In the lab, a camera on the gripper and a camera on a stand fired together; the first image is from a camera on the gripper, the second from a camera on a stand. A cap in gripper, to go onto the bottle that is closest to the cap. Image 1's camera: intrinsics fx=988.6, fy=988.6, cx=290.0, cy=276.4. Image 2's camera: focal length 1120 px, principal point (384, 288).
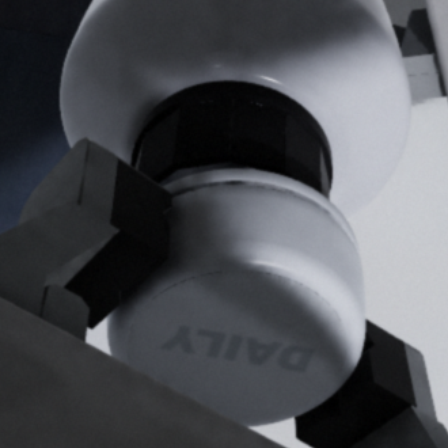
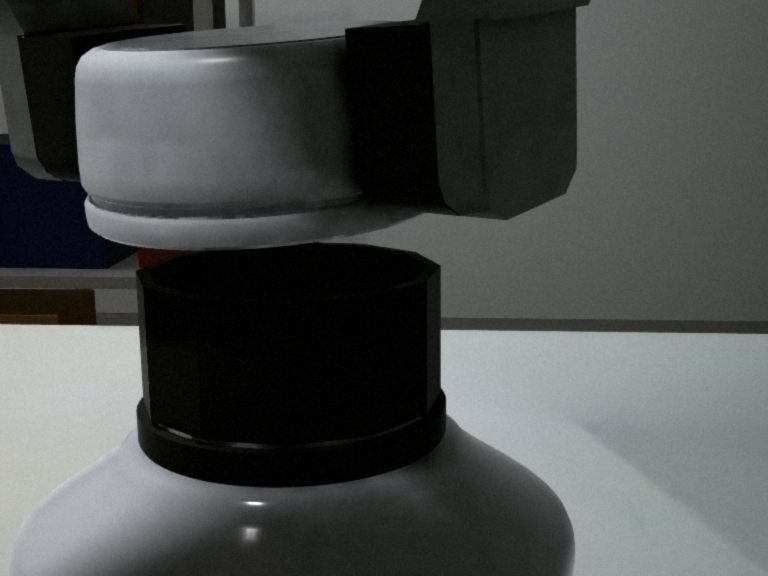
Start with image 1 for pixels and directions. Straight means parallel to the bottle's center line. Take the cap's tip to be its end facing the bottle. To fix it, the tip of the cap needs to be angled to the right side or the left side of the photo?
It needs to be angled to the right side.

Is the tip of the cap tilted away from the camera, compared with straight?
Yes

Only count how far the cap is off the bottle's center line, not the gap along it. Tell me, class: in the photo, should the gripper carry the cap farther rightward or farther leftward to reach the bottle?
It should carry it farther leftward.

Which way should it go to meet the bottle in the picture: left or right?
Left

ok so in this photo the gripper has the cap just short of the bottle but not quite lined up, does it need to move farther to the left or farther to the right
farther to the left
